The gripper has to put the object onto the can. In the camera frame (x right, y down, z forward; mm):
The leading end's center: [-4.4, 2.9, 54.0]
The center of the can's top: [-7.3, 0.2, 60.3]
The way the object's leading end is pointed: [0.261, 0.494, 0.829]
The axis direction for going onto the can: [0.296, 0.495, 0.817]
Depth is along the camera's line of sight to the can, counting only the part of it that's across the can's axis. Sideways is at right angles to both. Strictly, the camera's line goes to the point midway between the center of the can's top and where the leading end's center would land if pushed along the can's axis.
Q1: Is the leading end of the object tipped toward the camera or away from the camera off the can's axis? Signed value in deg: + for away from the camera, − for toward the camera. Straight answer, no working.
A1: 2

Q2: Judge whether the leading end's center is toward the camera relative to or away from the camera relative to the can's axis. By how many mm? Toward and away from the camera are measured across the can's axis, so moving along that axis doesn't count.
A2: toward, 6.8 mm

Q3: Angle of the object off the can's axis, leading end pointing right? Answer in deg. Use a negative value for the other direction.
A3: -1
